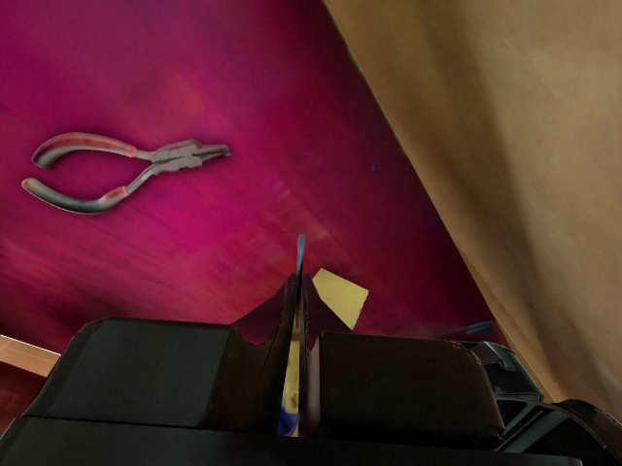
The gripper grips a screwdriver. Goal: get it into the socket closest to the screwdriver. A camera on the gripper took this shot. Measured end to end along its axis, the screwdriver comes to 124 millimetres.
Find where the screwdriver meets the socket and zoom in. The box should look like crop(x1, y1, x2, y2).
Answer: crop(220, 310, 370, 460)
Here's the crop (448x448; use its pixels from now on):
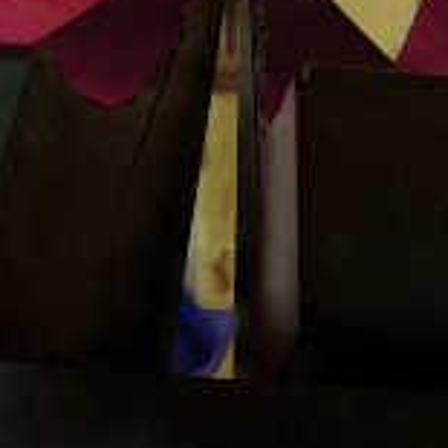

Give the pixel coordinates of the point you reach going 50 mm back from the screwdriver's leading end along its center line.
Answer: (226, 114)

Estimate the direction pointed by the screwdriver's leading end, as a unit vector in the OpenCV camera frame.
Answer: [-0.06, 0.88, 0.48]

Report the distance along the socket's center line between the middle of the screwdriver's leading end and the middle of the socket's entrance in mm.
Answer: 1.7 mm

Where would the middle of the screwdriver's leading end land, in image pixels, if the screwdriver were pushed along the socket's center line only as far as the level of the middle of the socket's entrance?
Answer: (217, 276)

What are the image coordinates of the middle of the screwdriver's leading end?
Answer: (218, 273)

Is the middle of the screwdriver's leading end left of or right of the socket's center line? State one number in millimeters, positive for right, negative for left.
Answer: 8.1

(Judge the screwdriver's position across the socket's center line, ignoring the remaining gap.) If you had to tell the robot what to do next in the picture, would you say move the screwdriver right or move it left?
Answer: I'd say move it left.

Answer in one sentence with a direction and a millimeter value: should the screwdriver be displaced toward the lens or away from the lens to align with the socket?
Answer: It should be displaced 8.7 mm toward the lens.

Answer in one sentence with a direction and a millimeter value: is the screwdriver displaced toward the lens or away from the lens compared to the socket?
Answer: It is displaced 8.7 mm away from the lens.

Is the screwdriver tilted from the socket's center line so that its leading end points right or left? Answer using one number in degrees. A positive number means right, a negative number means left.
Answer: 7

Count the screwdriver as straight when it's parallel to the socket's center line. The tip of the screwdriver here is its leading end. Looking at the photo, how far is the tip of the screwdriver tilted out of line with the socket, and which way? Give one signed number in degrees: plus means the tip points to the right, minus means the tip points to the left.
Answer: 7°

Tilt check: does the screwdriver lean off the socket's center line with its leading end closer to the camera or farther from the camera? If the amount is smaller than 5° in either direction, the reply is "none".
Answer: Closer

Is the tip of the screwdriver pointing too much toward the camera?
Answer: Yes

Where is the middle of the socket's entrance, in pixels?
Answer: (170, 309)
